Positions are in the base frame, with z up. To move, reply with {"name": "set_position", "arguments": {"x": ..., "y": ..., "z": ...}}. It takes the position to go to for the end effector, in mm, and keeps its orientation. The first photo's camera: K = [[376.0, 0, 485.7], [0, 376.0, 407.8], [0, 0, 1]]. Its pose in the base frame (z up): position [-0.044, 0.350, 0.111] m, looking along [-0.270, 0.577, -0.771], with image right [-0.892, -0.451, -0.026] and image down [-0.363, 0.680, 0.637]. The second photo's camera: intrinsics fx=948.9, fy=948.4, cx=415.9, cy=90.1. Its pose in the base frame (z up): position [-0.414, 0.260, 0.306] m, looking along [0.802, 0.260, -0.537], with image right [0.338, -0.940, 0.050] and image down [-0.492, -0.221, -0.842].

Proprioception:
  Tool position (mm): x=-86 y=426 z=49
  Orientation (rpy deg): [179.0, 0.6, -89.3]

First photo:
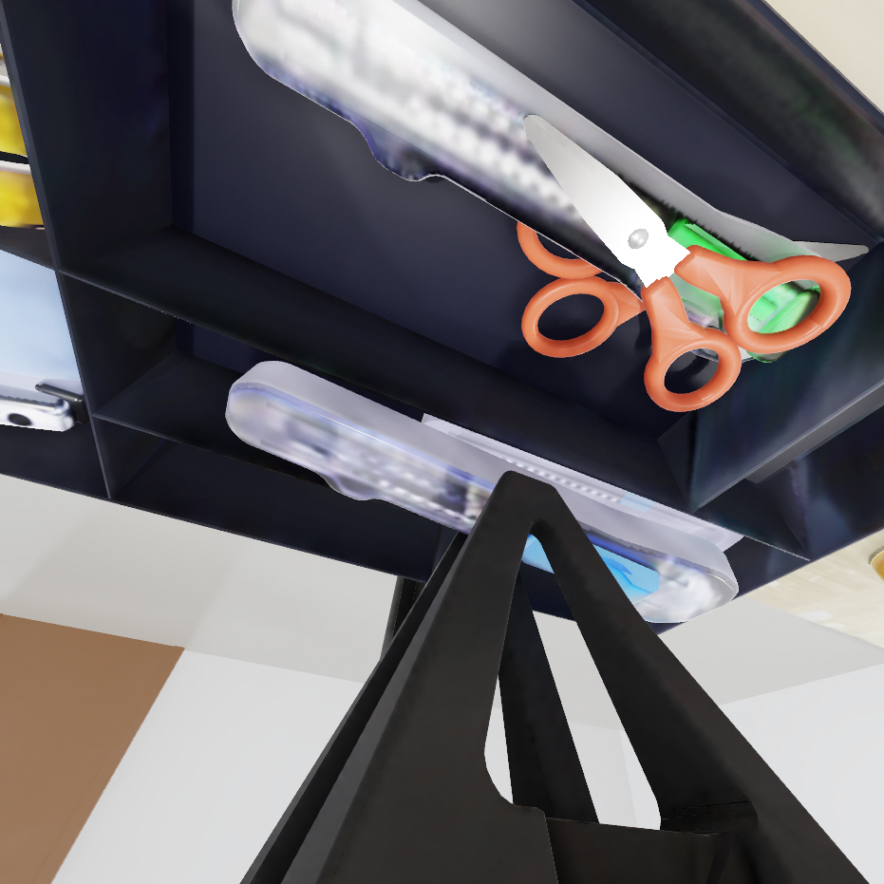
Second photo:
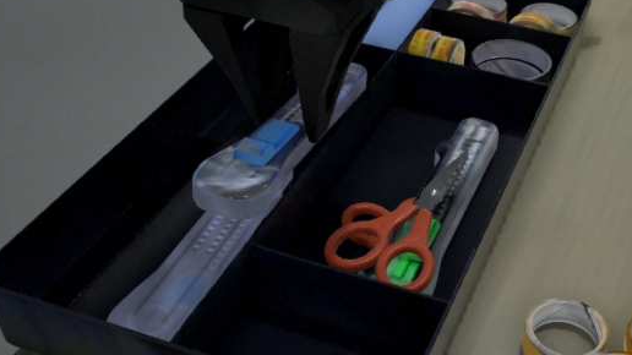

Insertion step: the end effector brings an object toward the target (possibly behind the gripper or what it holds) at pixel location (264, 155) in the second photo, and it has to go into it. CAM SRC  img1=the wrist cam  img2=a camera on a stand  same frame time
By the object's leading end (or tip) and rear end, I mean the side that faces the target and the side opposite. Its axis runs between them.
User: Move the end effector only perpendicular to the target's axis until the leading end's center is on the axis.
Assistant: {"name": "set_position", "arguments": {"x": -94, "y": 435, "z": 49}}
